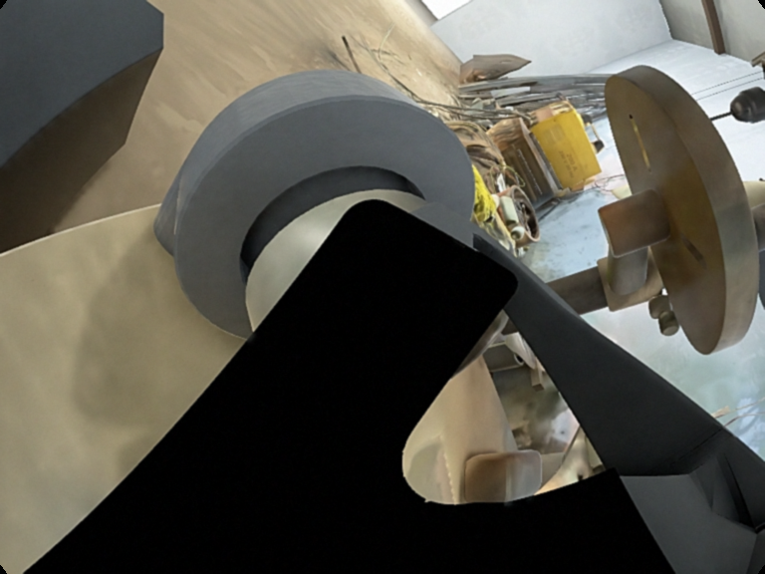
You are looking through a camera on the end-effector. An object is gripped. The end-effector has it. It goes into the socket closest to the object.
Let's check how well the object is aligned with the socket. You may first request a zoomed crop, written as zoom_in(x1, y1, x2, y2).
zoom_in(110, 30, 470, 390)
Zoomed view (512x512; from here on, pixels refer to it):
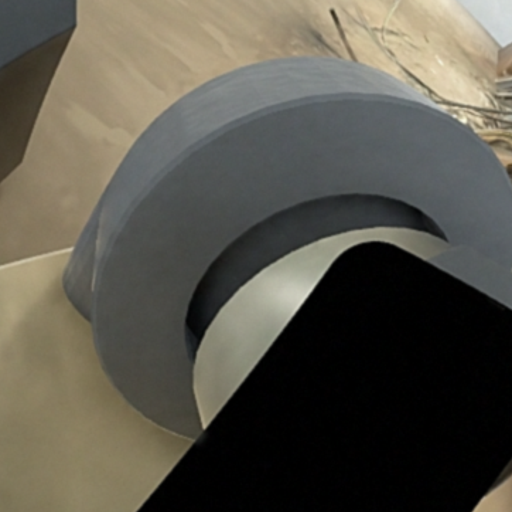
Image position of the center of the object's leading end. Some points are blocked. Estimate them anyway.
(344, 356)
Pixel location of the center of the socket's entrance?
(328, 320)
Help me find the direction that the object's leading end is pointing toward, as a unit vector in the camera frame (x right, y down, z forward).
[-0.43, -0.73, 0.53]
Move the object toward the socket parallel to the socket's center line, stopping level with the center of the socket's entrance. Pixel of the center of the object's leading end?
(324, 313)
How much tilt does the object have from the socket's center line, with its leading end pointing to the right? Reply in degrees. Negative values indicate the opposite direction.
-2
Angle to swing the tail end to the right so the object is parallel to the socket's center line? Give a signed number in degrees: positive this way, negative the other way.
-2
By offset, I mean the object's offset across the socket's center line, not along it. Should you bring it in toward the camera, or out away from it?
Out away from it
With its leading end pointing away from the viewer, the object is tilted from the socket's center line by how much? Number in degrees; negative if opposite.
-1
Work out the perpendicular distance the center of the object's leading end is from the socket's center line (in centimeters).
0.25
